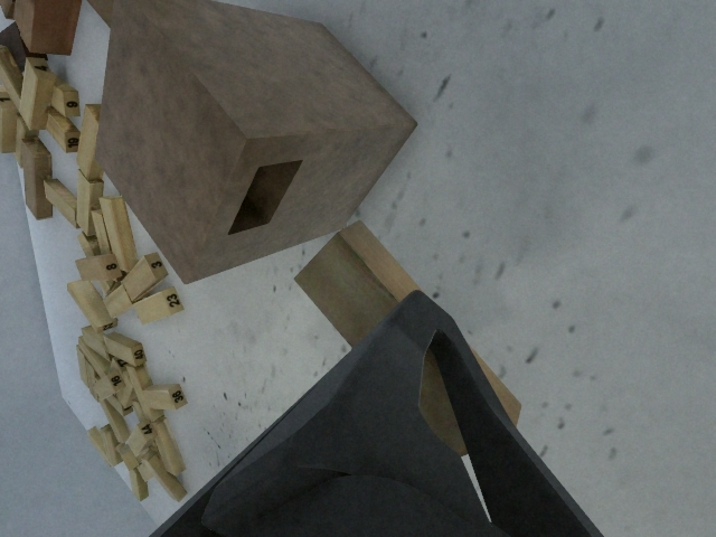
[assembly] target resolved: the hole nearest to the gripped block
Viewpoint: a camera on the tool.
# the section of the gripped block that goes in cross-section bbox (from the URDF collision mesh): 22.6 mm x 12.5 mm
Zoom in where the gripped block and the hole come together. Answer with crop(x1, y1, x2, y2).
crop(160, 140, 500, 480)
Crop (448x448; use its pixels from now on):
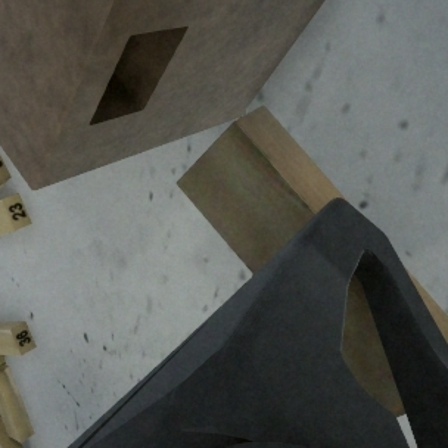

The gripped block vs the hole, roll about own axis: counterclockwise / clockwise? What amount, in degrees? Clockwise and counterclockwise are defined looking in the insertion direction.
5° clockwise

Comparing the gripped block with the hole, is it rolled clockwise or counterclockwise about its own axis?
Clockwise

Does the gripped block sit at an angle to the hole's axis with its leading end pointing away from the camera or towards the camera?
Towards

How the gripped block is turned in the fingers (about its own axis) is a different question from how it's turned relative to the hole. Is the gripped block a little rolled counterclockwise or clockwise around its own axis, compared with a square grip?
Counterclockwise

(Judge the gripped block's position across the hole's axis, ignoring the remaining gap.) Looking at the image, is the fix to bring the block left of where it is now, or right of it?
The fix is to bring it left.

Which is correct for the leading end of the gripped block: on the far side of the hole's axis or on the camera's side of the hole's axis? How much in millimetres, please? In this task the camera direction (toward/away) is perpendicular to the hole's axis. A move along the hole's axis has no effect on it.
14.2 mm to the far side

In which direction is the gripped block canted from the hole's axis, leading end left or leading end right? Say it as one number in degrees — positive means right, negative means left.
-1
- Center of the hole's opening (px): [137, 77]
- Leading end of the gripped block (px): [218, 144]
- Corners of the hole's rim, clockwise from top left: [130, 34], [189, 26], [143, 110], [88, 126]
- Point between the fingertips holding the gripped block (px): [321, 252]
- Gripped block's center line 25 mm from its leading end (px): [295, 233]
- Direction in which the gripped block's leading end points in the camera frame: [-0.65, -0.76, 0.05]
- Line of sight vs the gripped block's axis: 82°
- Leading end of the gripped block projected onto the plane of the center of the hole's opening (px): [173, 88]
